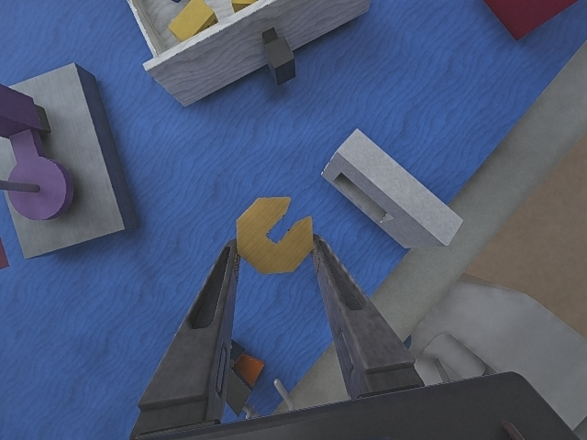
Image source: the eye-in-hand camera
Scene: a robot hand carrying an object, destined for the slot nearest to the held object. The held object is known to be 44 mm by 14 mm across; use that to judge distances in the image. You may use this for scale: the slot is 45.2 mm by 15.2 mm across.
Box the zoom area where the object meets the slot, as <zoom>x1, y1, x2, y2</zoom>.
<zoom>230, 60, 490, 320</zoom>
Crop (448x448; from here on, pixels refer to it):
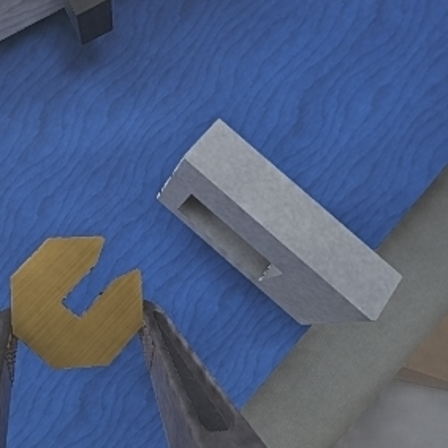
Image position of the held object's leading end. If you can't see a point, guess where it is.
[118, 256]
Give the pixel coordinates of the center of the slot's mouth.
[227, 239]
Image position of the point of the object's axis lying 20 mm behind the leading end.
[81, 297]
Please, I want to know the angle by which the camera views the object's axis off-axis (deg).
78°
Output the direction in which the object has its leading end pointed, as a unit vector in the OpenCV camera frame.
[0.66, -0.74, 0.14]
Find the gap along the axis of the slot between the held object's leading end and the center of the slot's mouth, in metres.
0.0352 m
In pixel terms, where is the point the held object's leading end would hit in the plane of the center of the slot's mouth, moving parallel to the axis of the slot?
[176, 192]
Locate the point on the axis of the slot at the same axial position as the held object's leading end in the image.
[173, 305]
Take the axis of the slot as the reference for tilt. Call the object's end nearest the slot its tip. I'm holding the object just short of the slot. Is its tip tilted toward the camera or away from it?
Toward the camera.
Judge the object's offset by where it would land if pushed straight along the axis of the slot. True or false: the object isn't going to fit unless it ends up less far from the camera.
False
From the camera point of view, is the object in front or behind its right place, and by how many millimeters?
In front, 3.5 mm
